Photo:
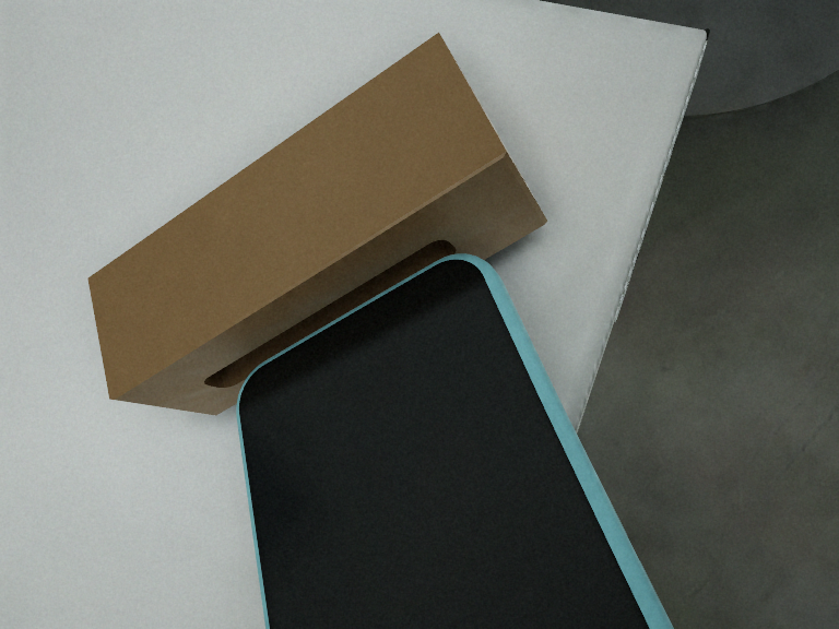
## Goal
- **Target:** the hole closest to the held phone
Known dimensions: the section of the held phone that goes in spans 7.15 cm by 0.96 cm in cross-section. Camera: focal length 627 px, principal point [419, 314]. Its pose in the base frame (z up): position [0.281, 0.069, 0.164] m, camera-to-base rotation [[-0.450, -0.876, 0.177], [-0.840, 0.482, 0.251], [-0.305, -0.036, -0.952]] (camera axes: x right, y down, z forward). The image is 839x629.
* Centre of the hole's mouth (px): [325, 319]
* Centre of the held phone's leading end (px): [353, 316]
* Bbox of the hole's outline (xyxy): [208, 240, 454, 387]
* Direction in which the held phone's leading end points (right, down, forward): [-0.29, -0.76, 0.58]
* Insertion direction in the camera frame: [-0.36, -0.84, 0.40]
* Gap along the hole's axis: 3 mm
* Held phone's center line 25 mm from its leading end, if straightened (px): [388, 409]
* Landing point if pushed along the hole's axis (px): [349, 306]
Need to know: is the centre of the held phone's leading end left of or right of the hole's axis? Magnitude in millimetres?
7 mm right
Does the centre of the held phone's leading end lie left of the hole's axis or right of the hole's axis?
Right
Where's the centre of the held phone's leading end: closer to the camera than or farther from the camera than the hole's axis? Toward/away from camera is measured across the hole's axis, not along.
Closer
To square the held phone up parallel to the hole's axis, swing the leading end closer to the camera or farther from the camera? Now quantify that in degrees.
11.1 deg closer
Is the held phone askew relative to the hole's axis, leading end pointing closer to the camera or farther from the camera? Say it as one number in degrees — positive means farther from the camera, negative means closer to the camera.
11.1
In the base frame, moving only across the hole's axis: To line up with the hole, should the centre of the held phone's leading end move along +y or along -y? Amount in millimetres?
7 mm +y
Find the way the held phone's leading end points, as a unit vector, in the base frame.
[0.90, 0.02, -0.43]
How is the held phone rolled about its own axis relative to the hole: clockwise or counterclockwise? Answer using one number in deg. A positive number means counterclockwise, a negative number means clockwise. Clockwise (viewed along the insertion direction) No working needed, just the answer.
-1.8
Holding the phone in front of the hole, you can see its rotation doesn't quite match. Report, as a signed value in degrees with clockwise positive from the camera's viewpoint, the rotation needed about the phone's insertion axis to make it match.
-1.8 degrees
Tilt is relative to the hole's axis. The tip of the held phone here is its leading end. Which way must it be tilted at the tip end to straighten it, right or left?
left
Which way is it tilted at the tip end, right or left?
right
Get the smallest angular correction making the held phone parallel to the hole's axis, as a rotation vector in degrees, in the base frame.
[0, -12, -1]
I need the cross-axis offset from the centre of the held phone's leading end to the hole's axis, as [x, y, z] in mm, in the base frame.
[0.2, 6.9, 0.7]
